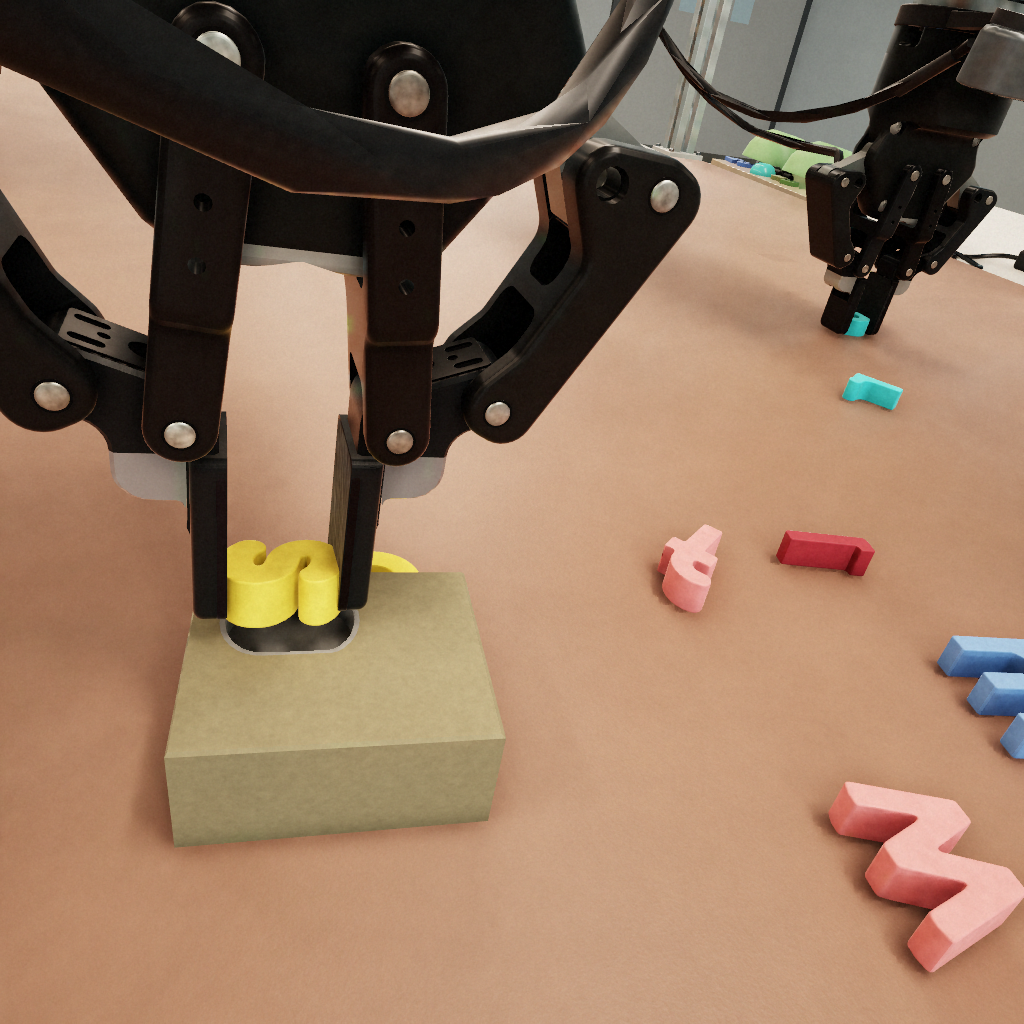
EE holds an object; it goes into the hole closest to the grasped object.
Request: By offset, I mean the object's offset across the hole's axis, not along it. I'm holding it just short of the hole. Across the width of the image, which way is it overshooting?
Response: To the left.

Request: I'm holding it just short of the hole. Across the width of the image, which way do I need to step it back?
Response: To the right.

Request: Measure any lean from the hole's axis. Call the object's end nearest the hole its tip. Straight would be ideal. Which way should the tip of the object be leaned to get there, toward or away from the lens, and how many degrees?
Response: Away from the lens, 8°

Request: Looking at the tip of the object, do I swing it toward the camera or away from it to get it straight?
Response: Away

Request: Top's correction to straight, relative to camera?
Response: 8° toward the camera.

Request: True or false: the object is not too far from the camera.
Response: False

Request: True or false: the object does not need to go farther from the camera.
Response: True

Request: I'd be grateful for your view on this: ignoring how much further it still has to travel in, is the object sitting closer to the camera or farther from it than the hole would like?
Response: farther
